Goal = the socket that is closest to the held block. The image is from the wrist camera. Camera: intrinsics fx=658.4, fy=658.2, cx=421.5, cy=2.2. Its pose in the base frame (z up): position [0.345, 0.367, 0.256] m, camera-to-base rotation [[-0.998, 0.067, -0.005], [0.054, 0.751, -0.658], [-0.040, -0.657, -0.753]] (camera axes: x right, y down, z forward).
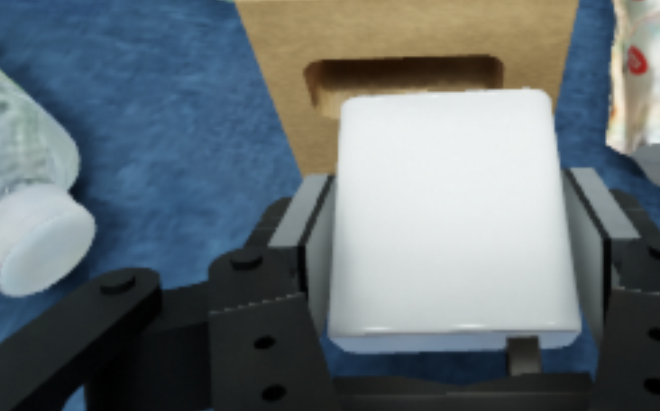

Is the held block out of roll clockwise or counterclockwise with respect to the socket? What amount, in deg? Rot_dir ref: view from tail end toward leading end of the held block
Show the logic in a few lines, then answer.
Across its leading end, its midline runs from (346, 119) to (547, 110)
Matched to the socket, that would run from (346, 117) to (546, 111)
So it's rolled about 2° counterclockwise
Final answer: Counterclockwise, 2°
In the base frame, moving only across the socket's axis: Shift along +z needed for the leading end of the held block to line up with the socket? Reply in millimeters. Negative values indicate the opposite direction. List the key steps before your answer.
Move right ≈ -10.2 mm, along [-1.00, 0.04, -0.03]
Move farther from the camera ≈ 2.0 mm, along [0.03, 0.00, -1.00]
z: -10.2 × -0.03 + 2.0 × -1.0 = -1.7 mm
Final answer: -1.7
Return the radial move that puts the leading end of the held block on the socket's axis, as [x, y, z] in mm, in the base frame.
[10.2, -0.4, -1.7]
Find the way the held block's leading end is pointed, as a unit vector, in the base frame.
[-0.04, -0.99, 0.12]
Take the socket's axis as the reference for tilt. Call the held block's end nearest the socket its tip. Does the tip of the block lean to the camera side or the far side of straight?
It leans to the camera side, by 7°.
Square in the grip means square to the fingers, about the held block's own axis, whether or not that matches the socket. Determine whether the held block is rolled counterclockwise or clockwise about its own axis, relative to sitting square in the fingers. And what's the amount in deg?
Counterclockwise, 2°
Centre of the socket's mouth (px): (405, 88)
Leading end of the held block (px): (446, 114)
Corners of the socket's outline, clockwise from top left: (299, 60), (506, 53), (500, 113), (317, 119)
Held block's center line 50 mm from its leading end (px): (454, 339)
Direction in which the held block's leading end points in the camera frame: [-0.02, -0.82, 0.57]
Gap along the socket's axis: 9.3 mm
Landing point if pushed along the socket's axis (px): (444, 83)
